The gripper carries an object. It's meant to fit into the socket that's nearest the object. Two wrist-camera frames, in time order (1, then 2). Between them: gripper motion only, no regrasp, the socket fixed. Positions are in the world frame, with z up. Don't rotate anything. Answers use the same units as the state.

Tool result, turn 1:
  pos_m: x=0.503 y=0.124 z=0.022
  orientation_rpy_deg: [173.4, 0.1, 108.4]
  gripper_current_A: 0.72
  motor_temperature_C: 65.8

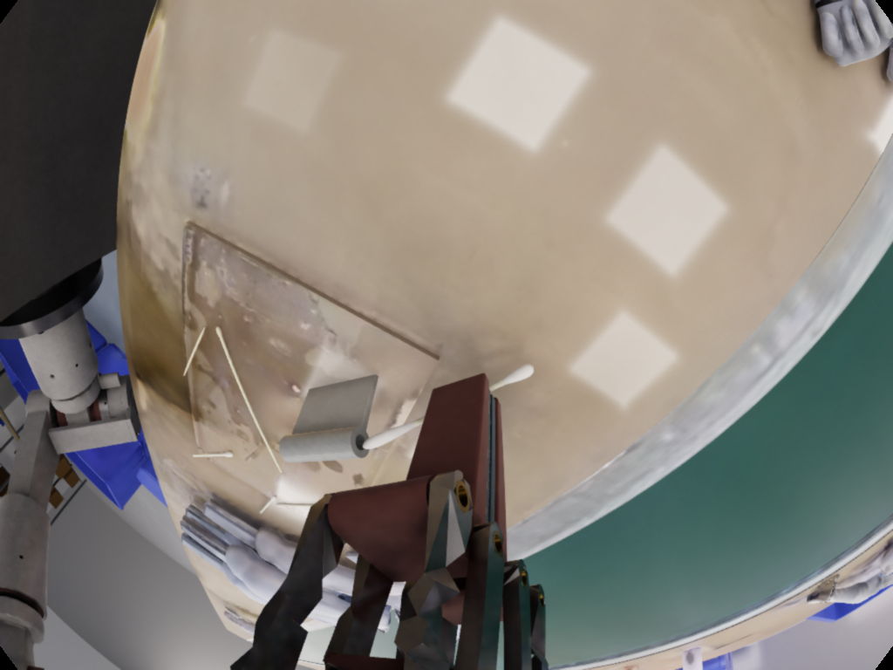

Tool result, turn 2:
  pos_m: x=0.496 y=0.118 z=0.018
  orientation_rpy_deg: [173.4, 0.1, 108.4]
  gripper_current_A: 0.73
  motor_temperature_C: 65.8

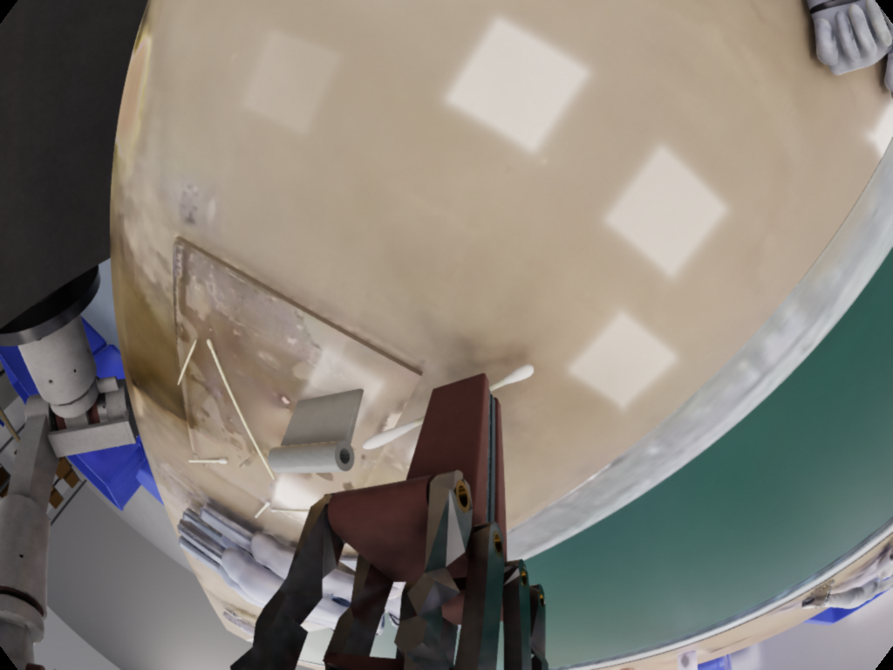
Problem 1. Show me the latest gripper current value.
0.73 A

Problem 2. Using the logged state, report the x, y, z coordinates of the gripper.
x=0.496 y=0.118 z=0.018

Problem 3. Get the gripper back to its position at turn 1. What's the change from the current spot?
x=0.007 y=0.006 z=0.004
